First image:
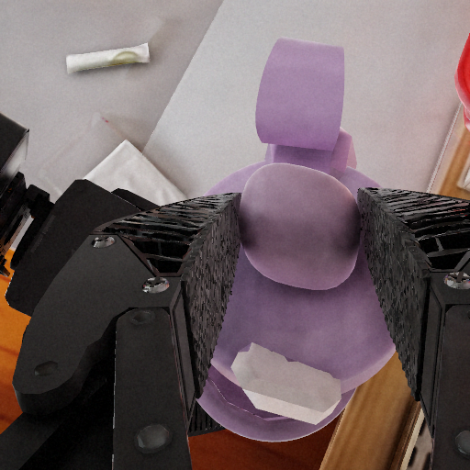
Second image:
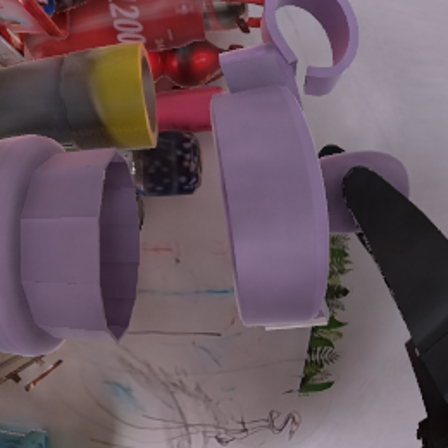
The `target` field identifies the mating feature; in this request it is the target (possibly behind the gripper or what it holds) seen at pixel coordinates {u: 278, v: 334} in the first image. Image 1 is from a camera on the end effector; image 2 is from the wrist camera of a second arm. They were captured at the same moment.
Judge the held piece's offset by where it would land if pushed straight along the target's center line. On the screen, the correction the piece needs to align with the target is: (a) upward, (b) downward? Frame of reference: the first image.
(b) downward
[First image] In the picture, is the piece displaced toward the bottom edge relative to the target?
No
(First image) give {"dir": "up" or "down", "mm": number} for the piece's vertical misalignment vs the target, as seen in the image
{"dir": "up", "mm": 12.4}
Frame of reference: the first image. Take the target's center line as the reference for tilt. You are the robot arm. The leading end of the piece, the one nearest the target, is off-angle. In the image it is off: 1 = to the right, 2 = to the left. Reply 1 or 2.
1
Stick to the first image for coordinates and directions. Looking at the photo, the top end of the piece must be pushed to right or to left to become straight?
right
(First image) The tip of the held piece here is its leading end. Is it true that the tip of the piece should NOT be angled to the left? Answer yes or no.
no
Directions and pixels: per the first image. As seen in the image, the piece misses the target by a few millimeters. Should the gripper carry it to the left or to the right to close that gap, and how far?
To the left, 2.7 mm
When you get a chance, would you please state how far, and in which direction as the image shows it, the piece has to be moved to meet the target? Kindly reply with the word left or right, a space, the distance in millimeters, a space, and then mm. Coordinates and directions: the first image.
left 2.7 mm
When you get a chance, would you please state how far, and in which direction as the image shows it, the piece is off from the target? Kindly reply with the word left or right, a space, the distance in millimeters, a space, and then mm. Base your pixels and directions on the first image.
right 2.7 mm
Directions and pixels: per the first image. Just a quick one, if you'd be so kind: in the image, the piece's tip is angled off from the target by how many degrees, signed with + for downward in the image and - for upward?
+10°
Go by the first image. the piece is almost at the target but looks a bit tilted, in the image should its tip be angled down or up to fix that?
its tip should be angled up.
